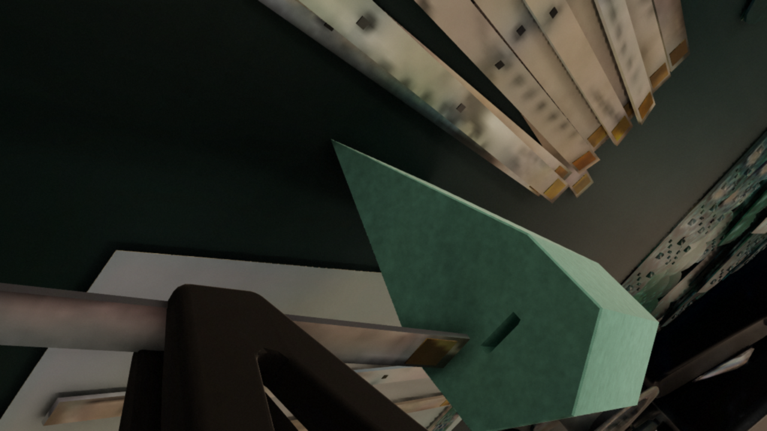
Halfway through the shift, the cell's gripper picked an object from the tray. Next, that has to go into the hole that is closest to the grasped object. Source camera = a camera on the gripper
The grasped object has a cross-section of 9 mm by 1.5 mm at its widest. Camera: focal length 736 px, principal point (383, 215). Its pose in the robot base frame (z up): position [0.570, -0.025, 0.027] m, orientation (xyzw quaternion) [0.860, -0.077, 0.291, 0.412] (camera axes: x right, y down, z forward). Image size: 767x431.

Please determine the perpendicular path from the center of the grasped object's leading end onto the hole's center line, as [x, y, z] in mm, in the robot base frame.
[6.3, 6.7, 3.6]

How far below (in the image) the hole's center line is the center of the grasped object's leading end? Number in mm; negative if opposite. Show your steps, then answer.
Leading end at (455, 351), hole at (500, 333)
Gap along the axis ≈ 1.8 mm
Pushed straight in, it lands at (458, 351)
Its miss has a component of 20.7 px down in the image
Scale that way ≈ 4.97 px/mm
Offset = 20.7 / 4.97 = 4.2 mm
So: 4.2

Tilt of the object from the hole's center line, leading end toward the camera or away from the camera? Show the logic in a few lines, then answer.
If it were straight, the object would be seen about 26° from end-on
It's seen about 37° from end-on
Its back end leans 37 - 26 = 11° away from the camera, so its leading end points toward the camera
So: Toward

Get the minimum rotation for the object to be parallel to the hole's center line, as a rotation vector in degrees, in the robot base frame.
[6, 6, -7]

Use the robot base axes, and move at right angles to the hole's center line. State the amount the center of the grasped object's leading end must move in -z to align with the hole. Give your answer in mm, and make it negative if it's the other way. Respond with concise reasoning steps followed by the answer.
Move down in the image ≈ -4.2 mm, along [-0.49, -0.52, 0.69]
Move away from the camera ≈ -9.0 mm, along [-0.48, -0.50, -0.72]
z: -4.2 × 0.69 + -9.0 × -0.72 = 3.6 mm
So: -3.6

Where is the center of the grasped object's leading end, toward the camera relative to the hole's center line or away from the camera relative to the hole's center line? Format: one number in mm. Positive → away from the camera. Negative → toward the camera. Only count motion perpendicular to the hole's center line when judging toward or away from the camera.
9.0

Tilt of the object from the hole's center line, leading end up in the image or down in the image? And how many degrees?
1° down

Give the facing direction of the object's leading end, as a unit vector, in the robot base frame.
[0.80, -0.58, 0.15]
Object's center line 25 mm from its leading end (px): (370, 344)
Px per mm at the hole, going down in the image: 5.0
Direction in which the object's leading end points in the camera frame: [0.68, 0.18, 0.72]
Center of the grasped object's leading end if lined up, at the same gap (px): (497, 333)
